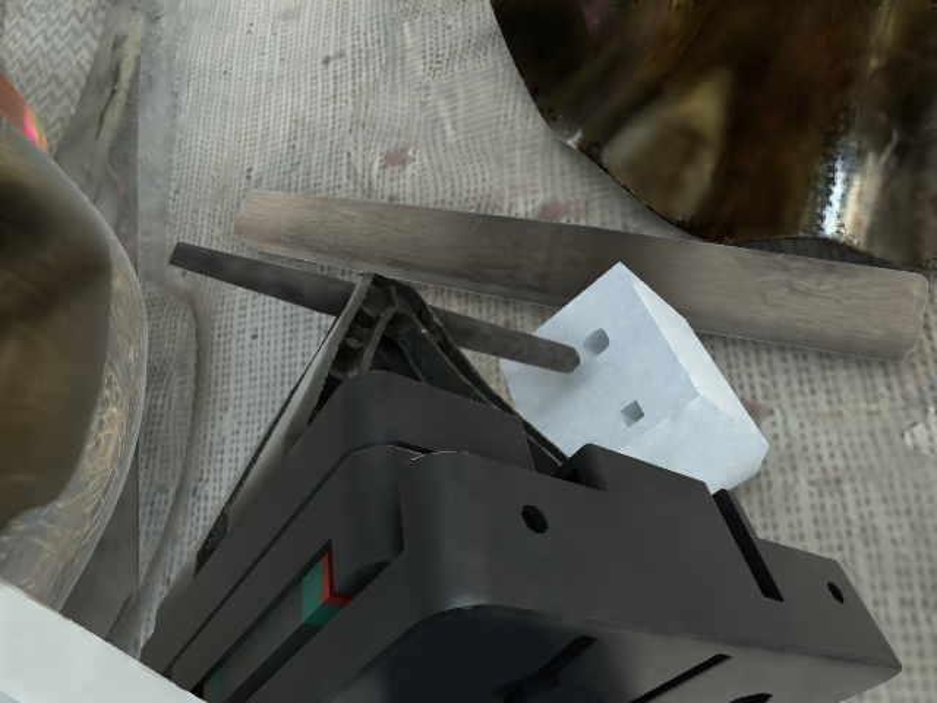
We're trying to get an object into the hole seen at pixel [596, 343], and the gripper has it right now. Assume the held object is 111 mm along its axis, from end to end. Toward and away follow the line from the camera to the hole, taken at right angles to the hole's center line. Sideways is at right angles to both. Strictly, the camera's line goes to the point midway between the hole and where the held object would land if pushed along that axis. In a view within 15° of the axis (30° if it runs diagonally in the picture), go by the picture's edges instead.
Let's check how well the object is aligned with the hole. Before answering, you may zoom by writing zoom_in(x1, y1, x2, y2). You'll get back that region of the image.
zoom_in(490, 300, 650, 460)
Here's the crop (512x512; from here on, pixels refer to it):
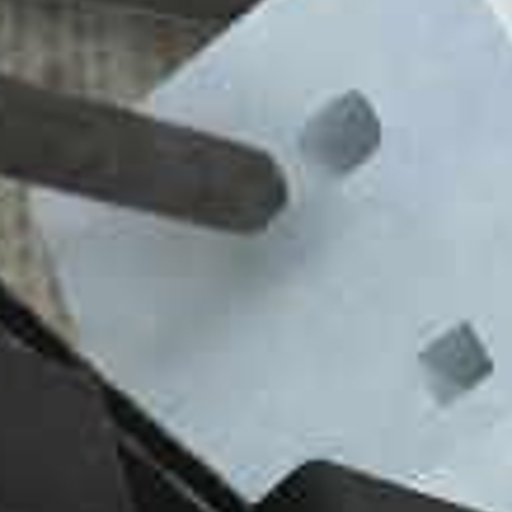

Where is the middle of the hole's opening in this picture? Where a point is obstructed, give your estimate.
[339, 138]

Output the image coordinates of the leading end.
[260, 195]

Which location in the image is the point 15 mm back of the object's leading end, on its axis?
[145, 164]

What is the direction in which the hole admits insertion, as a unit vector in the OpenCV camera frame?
[0.68, 0.39, 0.63]

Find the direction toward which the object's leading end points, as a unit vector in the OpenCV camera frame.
[0.76, 0.19, 0.62]

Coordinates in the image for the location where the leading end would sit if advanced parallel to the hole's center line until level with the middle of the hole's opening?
[322, 235]

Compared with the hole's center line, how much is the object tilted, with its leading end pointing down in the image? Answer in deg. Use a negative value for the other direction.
-12

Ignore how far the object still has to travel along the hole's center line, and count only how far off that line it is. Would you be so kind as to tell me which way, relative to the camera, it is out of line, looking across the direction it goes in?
Toward the camera

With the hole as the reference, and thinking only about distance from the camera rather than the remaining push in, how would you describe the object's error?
Closer to the camera than the target

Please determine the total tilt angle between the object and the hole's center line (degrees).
12
